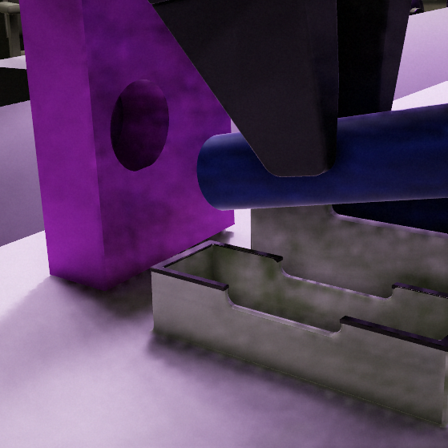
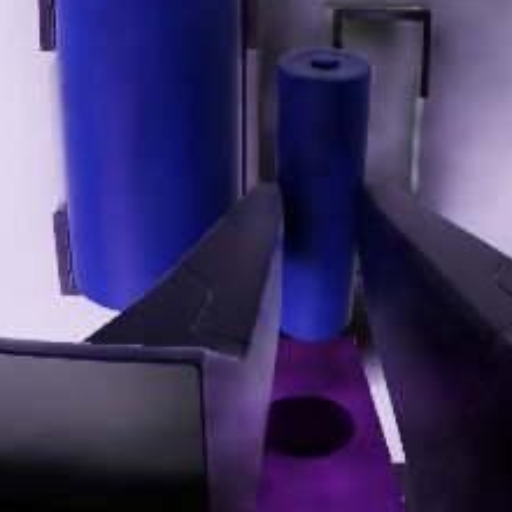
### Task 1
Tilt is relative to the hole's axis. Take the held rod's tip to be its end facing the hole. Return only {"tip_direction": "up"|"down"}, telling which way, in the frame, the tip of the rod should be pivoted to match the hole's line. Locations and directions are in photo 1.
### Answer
{"tip_direction": "up"}
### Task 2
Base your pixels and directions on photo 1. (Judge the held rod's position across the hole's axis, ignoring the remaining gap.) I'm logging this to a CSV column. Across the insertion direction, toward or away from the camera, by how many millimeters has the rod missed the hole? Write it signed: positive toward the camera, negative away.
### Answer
-1.3
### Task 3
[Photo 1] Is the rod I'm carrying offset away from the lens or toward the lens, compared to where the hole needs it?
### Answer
It's offset away from the lens.
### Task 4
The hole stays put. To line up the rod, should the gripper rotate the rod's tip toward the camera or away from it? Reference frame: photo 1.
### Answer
Rotate the tip 4° toward the camera.
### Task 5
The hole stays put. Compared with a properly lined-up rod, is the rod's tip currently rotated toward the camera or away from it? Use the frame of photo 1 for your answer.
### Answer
The tip is rotated 4° away from the camera.
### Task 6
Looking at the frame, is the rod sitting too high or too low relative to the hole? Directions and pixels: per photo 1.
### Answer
Too low
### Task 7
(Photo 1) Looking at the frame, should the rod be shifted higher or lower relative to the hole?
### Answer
Higher
